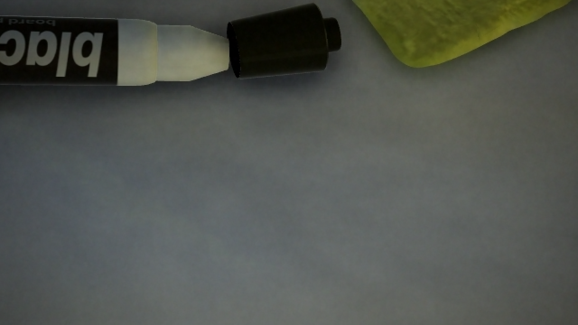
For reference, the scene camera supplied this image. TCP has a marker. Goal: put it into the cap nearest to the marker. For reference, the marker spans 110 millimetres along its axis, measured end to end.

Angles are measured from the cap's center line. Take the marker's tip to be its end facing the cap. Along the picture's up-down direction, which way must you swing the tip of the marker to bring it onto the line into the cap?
Upward

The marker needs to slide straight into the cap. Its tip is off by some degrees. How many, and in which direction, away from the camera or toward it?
5 degrees, toward the camera.

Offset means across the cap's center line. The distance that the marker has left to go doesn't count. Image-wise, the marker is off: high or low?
Low

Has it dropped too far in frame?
Yes
